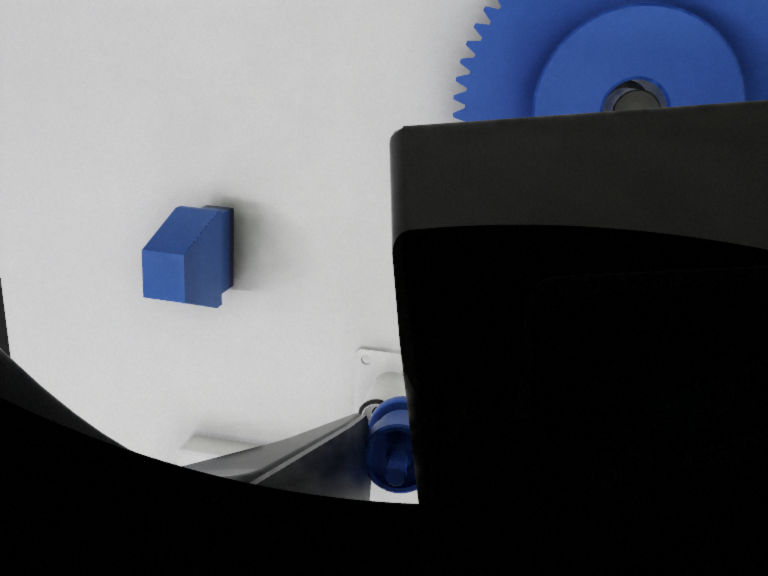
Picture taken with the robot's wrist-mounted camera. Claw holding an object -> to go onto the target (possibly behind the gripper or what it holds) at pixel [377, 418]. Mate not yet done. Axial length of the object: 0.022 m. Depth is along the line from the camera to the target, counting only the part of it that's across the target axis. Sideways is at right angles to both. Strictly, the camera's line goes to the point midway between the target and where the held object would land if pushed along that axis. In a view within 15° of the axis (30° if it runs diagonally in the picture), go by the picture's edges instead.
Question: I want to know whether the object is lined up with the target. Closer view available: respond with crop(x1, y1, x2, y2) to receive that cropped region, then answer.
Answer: crop(300, 350, 490, 540)
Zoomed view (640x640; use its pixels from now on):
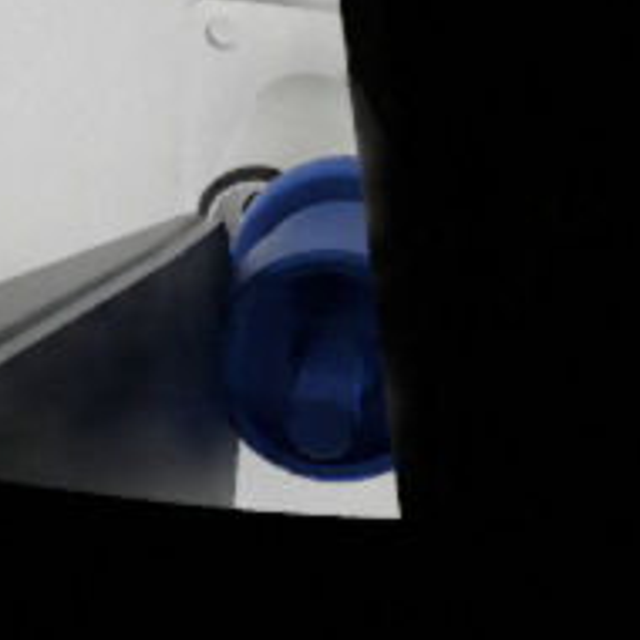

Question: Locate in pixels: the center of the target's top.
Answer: [260, 232]

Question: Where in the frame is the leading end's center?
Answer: [351, 267]

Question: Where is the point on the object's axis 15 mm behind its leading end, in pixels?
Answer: [332, 368]

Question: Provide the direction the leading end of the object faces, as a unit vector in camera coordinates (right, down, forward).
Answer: [0.10, -0.17, 0.98]

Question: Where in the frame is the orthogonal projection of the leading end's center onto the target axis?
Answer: [256, 241]

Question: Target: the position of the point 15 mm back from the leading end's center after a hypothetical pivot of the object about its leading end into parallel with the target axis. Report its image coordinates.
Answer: [300, 398]

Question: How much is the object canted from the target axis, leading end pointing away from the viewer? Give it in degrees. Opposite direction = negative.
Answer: 9

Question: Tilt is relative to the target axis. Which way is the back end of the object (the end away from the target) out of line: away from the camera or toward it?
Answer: Toward it

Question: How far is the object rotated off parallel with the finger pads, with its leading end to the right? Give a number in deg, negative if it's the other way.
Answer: 0

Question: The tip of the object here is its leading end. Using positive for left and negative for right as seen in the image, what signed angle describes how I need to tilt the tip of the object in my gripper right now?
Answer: -4°

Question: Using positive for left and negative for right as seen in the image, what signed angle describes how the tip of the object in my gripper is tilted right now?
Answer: 4°
